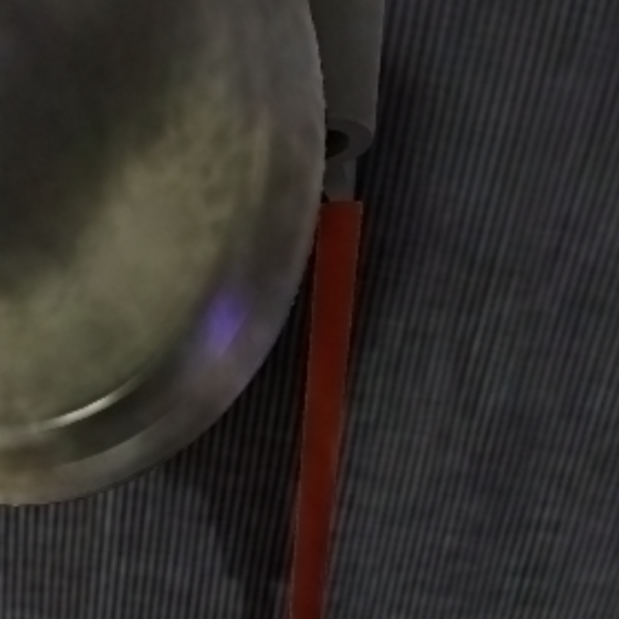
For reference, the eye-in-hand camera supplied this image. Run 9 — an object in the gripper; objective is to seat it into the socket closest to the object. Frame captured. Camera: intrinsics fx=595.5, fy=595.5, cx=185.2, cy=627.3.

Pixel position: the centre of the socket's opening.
(314, 145)

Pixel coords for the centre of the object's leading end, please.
(341, 205)

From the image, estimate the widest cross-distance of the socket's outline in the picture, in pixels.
71

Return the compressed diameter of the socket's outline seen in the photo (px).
31

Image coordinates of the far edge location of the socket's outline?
(314, 160)

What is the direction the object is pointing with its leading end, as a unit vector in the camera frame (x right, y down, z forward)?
[0.00, -0.91, -0.41]

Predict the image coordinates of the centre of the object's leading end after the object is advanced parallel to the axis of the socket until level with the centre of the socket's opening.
(345, 138)

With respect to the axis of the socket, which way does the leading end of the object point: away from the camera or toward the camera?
toward

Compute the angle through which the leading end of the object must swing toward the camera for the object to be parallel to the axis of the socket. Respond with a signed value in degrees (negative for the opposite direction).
-6

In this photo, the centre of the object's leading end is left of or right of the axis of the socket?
right

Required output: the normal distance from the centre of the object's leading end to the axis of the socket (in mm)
6
